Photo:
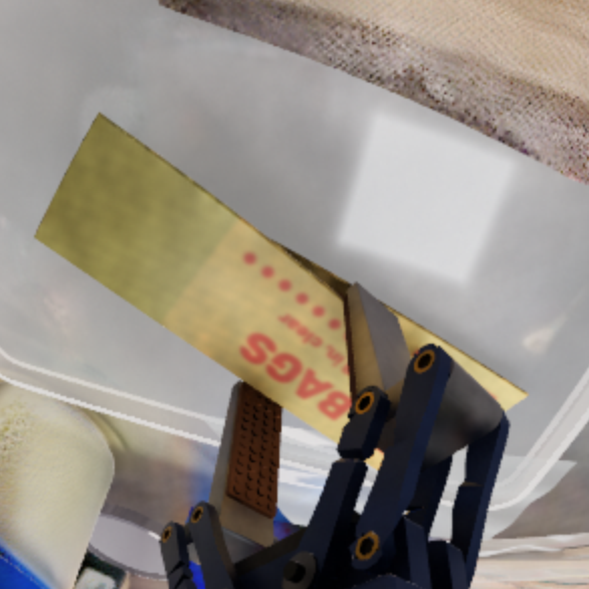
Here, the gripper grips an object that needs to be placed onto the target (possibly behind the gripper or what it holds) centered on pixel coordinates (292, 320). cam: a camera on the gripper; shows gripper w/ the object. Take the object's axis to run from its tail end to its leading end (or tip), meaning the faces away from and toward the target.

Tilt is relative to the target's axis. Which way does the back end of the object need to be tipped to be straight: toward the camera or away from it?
The back end needs to be tipped away from the camera.

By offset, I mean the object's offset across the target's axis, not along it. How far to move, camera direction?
2.6 mm away from the camera.

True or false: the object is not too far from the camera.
True

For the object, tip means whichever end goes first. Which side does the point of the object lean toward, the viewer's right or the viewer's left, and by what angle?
The viewer's left, 8.7°
